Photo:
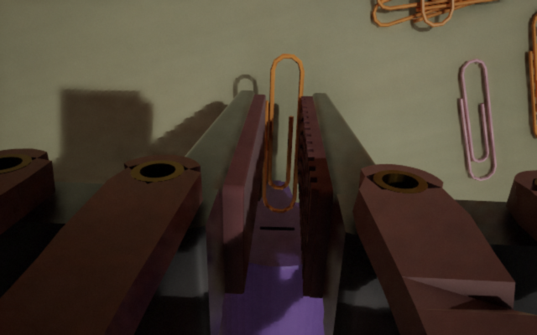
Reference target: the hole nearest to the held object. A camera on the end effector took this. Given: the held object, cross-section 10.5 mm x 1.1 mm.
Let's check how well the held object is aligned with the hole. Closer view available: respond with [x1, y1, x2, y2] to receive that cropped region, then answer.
[200, 100, 400, 300]
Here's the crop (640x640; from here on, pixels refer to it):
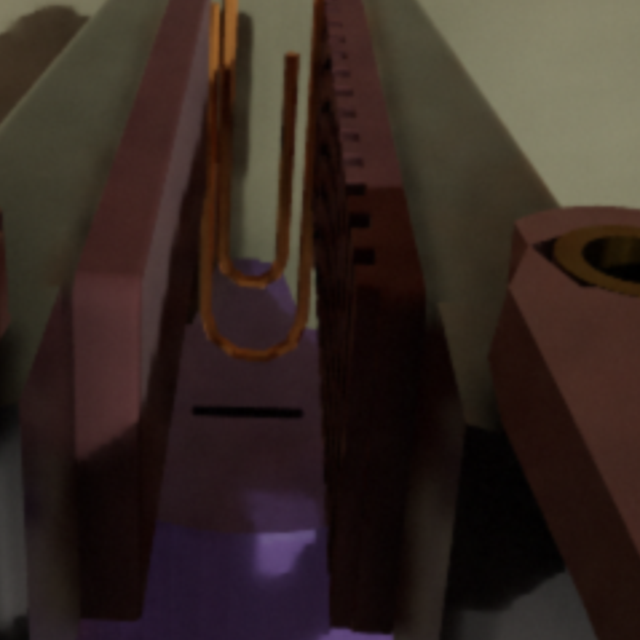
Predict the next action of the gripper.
Roll the held object 6 deg anticlockwise, as seen from its back end. Then push it straight in.
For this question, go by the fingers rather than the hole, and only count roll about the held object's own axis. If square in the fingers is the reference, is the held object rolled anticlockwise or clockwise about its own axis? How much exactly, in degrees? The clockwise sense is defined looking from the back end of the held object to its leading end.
5 deg clockwise
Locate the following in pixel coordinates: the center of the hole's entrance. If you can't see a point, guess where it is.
[247, 412]
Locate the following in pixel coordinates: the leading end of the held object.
[251, 360]
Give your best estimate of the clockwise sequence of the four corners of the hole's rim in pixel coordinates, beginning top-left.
[190, 405], [304, 408], [305, 418], [189, 415]
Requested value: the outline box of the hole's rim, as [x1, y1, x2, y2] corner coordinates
[189, 405, 305, 418]
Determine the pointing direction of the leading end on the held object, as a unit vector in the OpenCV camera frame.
[-0.03, 0.91, 0.41]
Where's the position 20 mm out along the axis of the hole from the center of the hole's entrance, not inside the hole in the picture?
[252, 222]
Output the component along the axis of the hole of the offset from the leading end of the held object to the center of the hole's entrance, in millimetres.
5.6
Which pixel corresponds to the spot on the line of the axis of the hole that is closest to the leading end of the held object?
[248, 361]
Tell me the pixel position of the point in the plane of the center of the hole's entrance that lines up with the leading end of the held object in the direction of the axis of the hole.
[249, 411]
